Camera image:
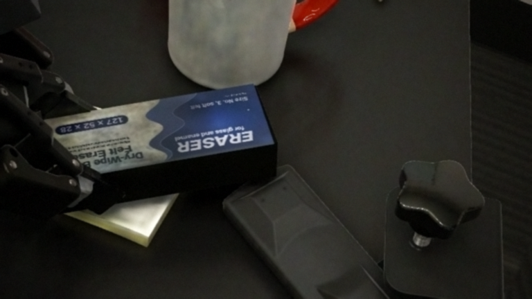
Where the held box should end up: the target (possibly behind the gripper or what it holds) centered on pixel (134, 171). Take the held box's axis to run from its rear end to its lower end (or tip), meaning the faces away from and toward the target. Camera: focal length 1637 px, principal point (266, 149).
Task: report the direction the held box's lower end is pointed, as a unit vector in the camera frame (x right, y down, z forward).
[0.01, 0.70, 0.72]
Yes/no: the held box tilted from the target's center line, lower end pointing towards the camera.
Yes
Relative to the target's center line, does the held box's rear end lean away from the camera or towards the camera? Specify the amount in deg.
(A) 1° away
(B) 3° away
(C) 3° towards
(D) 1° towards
B
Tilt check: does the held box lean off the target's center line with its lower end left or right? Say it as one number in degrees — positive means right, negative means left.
+6
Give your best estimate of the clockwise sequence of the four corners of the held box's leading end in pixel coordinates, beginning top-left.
(43, 149), (256, 113), (276, 177), (56, 215)
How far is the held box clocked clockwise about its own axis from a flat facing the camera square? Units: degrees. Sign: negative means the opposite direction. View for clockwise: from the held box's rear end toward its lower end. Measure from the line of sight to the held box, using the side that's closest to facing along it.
-7
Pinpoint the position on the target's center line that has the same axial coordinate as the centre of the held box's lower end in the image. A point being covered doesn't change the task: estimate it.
(135, 162)
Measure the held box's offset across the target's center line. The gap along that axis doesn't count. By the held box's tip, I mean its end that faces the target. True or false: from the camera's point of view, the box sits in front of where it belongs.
False
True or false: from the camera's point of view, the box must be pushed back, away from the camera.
False
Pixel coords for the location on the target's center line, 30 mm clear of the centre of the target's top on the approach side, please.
(137, 138)
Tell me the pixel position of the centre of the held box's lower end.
(159, 163)
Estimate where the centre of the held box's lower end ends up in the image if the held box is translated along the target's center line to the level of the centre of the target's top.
(158, 172)
